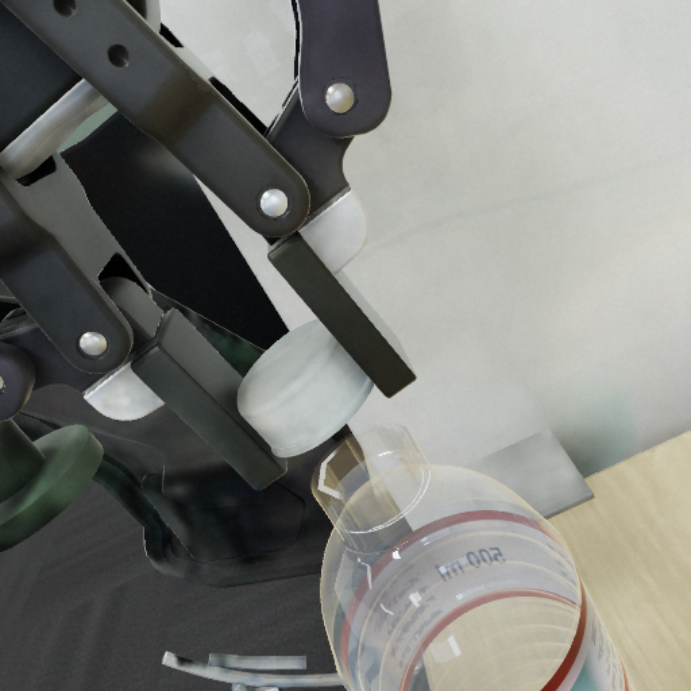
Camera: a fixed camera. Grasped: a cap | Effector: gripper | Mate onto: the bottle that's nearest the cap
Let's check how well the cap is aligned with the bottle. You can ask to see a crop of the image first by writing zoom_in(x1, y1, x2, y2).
zoom_in(250, 320, 470, 540)
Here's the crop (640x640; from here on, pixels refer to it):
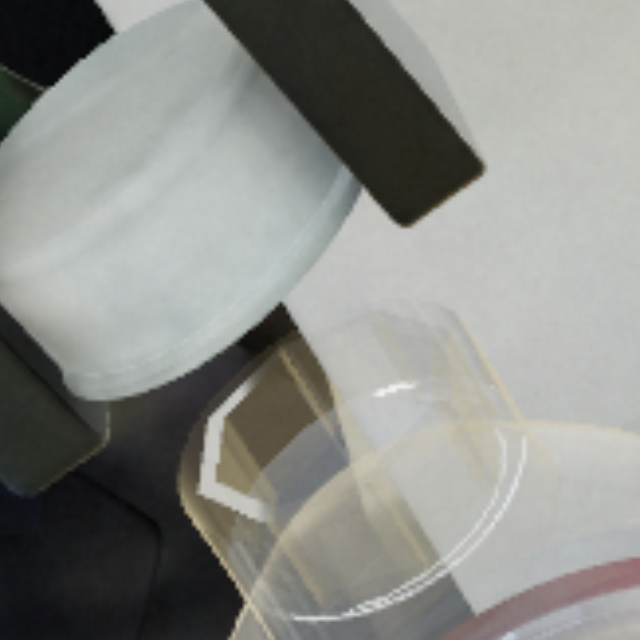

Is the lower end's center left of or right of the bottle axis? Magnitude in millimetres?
0 mm

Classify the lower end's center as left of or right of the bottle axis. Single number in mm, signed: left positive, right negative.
0

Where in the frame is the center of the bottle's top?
[324, 410]

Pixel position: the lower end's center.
[210, 240]

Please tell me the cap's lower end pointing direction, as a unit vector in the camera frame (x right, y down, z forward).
[0.60, 0.70, 0.39]

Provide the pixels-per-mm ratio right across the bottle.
13.4

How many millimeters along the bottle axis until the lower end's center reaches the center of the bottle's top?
17 mm

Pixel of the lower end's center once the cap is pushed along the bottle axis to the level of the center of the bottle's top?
[319, 414]
